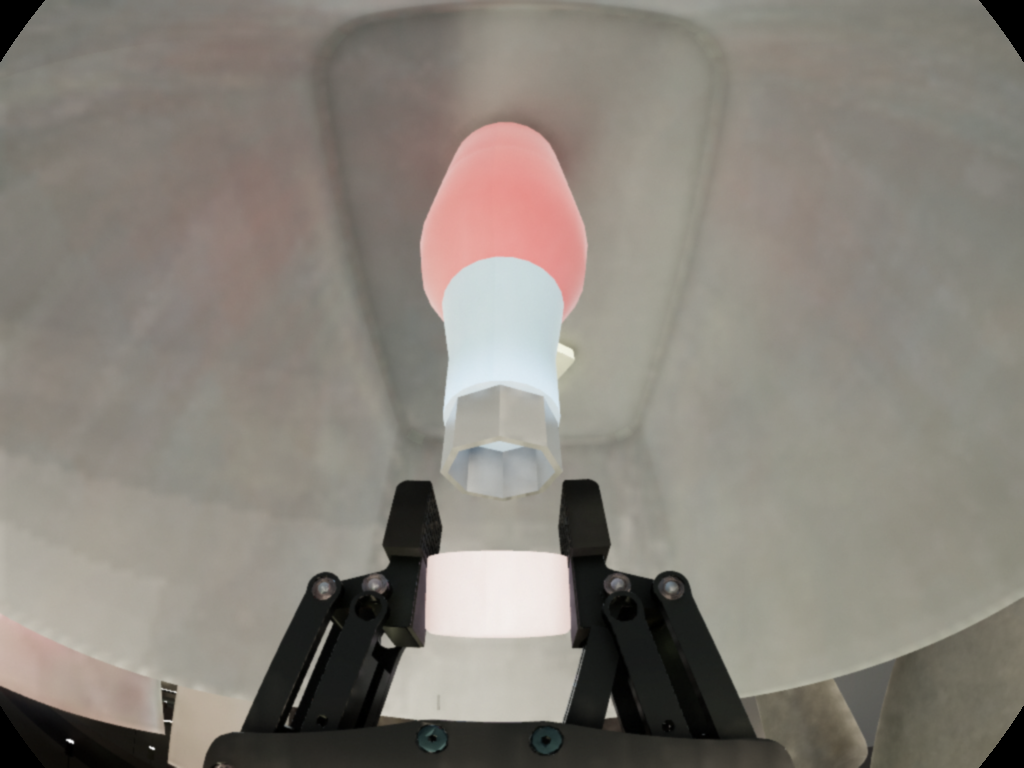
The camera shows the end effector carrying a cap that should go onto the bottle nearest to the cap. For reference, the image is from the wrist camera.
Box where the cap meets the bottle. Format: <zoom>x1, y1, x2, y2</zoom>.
<zoom>270, 330, 620, 680</zoom>
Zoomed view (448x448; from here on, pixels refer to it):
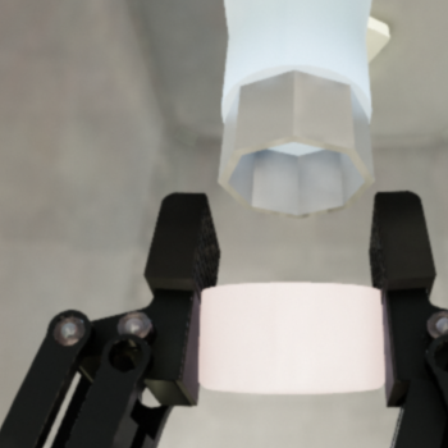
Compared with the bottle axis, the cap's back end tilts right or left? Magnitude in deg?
1° right
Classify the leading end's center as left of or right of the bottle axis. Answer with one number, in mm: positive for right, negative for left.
-1
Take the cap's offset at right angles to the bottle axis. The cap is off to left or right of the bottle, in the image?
Left
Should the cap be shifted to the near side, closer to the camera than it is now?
Yes
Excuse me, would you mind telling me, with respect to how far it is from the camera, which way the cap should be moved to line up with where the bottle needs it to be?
Nearer the camera
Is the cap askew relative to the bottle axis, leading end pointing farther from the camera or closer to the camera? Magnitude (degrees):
12° closer
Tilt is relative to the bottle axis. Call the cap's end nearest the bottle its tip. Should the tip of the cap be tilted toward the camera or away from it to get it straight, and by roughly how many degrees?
Away from the camera, 12°
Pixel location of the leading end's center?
[291, 296]
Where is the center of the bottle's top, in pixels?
[296, 182]
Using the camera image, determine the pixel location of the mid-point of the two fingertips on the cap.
[292, 241]
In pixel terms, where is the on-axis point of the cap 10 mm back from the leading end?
[291, 354]
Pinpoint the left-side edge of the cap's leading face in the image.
[202, 294]
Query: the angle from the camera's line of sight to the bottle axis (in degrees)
58
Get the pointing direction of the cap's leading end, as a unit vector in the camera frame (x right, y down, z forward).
[-0.01, -0.85, 0.53]
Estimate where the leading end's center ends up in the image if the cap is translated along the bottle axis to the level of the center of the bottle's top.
[292, 224]
